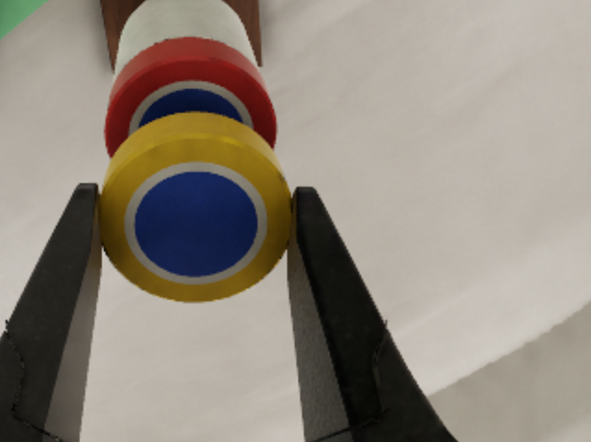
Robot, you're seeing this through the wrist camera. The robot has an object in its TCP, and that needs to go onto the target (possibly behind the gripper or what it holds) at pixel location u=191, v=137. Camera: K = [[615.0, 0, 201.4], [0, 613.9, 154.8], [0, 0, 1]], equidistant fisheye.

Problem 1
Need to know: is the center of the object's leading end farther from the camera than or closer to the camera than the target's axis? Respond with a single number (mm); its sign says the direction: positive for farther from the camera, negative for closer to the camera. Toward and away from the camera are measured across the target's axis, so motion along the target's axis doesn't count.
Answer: 7.7
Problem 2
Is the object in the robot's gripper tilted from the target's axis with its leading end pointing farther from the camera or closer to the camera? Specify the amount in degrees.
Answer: 7.4° farther
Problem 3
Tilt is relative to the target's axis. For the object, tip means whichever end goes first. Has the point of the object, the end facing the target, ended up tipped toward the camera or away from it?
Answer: Away from it
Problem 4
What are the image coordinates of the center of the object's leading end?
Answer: x=194, y=196
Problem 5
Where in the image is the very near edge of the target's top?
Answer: x=185, y=56
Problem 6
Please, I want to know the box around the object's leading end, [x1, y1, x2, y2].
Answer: [103, 110, 284, 271]
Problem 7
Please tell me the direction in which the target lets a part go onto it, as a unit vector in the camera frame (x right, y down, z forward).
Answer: [-0.06, -0.52, 0.85]
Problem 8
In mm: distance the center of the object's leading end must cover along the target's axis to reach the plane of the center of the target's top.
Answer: 12.8 mm
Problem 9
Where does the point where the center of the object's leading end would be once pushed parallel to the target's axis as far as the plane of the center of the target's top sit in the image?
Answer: x=191, y=165
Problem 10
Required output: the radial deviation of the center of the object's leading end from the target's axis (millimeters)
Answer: 7.7
